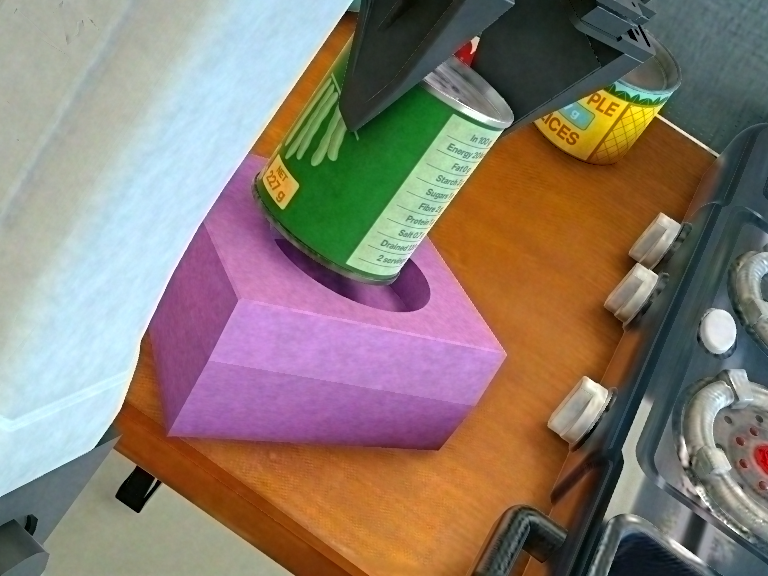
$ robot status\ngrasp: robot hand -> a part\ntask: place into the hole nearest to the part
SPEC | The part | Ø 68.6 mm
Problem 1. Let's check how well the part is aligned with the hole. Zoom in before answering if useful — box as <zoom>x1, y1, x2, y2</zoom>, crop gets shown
<zoom>150, 0, 520, 370</zoom>
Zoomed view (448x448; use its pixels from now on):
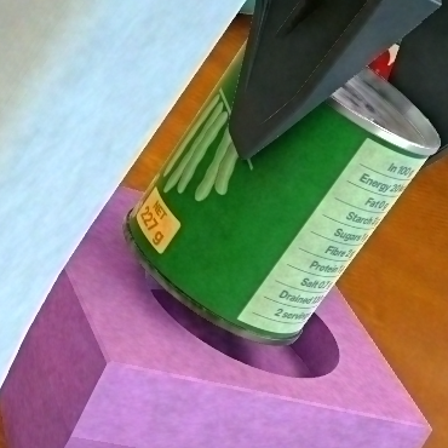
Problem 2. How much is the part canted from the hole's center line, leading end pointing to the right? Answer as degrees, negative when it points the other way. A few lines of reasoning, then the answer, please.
Leading end at [211, 277]
50 mm back along its center line: [297, 155]
If it were straight, that would be at [279, 147]
The difference has a component of 19.3 px to the right
At about 3.19 px/mm, that's 19.3 / 3.19 = 6.1 mm
Its tail end leans asin(6.1 / 50) = 7° that way, so its leading end points to the left
So: -7
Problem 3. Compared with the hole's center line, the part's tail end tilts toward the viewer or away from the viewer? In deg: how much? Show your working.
Leading end at [211, 277]
50 mm back along its center line: [297, 155]
If it were straight, that would be at [279, 147]
The difference has a component of 2.7 px away from the viewer
At about 0.99 px/mm, that's 2.7 / 0.99 = 2.7 mm
Its tail end leans asin(2.7 / 50) = 3° that way, so its leading end points toward the viewer
So: Away, 3°
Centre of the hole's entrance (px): [243, 311]
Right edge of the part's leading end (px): [298, 336]
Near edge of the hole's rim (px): [223, 353]
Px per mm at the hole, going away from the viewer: 1.2
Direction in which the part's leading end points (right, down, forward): [-0.56, 0.75, 0.36]
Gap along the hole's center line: 5.8 mm
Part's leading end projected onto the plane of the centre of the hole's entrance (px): [204, 291]
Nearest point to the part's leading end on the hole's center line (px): [251, 297]
